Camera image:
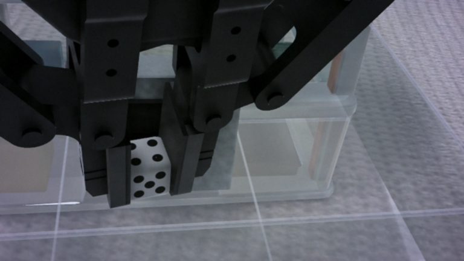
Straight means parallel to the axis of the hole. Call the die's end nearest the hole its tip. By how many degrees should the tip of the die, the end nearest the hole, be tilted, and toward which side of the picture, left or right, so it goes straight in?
12° to the right

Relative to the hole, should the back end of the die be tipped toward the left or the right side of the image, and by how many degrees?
Toward the left side, 12 degrees

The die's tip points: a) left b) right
a

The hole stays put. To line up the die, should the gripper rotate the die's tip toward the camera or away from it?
Rotate the tip 5° away from the camera.

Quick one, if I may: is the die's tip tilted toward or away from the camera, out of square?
Toward

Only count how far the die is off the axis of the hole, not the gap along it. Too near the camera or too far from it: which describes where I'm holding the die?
Too far from it.

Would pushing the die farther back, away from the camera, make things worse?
Yes
